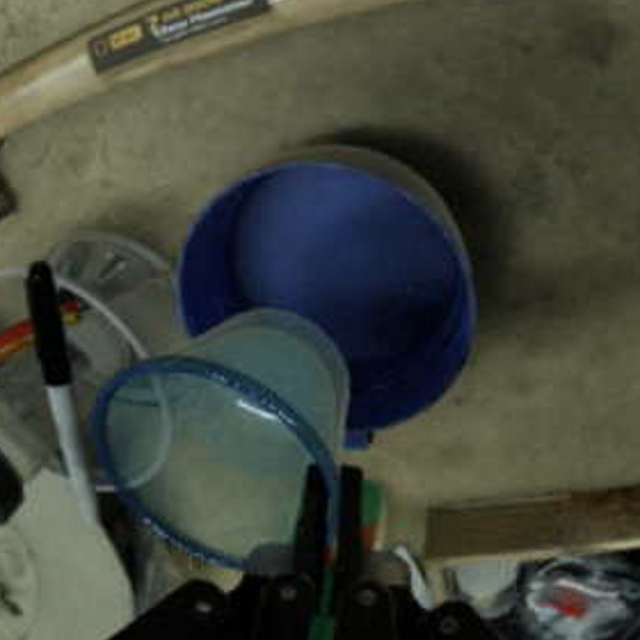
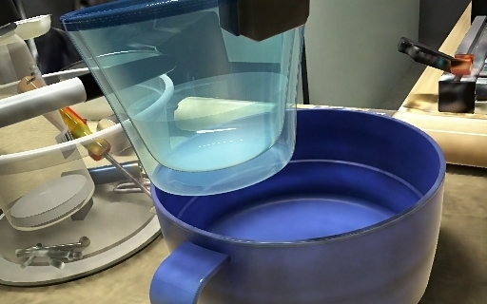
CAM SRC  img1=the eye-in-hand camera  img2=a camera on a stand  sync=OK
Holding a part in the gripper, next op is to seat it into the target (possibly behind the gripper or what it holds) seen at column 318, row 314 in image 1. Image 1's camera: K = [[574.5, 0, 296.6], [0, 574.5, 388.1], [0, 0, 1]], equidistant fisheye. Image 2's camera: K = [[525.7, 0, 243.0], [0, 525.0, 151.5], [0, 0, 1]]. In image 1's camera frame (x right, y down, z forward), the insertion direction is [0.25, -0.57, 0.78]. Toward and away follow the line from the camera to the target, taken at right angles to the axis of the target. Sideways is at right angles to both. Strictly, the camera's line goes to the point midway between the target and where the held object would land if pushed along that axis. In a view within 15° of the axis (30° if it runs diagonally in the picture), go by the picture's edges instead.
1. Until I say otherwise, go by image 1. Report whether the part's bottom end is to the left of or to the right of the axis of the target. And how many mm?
left, 3.3 mm
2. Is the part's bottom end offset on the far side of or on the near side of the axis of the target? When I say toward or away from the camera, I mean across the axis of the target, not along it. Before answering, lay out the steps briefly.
Image 1: leading end at x=281, y=370, target at x=318, y=314
Image 2: leading end at x=222, y=166, target at x=292, y=159
Let g be the gap along the axis, d the offset away from image 1's camera, and s the offset to the right in image 1
s ≈ -3.3 mm
In image 1 it looks 24.2 mm out along the axis: 0.51 g + 0.86 d + 0.01 s = 24.2
In image 2 it looks -0.1 mm out along the axis: 0.9 g - 0.18 d - 0.4 s = -0.1
Solving: g = 3.6 mm, d = 26.0 mm
So: far side
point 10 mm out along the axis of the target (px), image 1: x=312, y=328
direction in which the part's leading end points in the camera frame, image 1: [0.34, -0.55, 0.77]
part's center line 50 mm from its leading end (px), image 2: x=193, y=26
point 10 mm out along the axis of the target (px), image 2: x=290, y=134
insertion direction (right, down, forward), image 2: [0.13, 0.90, 0.42]
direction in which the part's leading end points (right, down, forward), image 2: [0.18, 0.92, 0.34]
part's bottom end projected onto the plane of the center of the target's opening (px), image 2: x=224, y=175
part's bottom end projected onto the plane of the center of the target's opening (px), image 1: x=284, y=365
